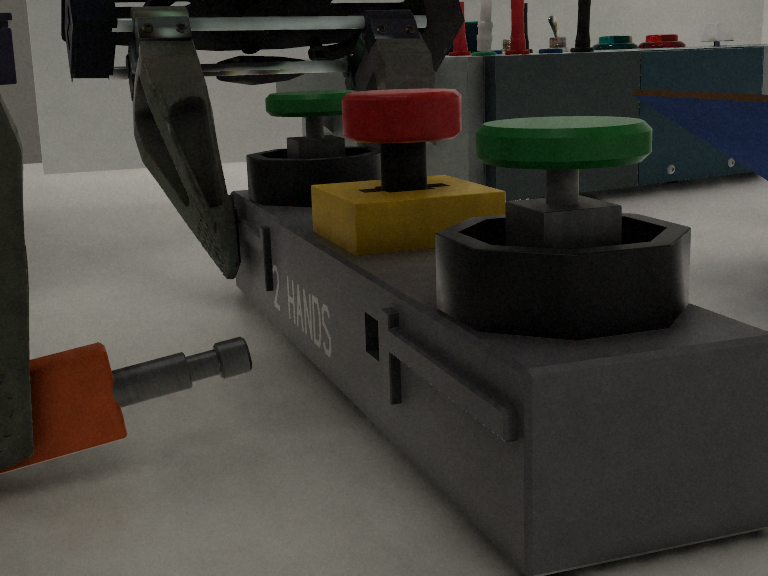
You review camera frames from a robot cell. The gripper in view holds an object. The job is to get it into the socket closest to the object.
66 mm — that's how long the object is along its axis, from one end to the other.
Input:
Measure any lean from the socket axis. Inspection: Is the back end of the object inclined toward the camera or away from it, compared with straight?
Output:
The back end is inclined 2° away from the camera.

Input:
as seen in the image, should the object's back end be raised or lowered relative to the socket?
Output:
it should be raised.

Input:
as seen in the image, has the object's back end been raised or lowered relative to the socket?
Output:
it's been lowered.
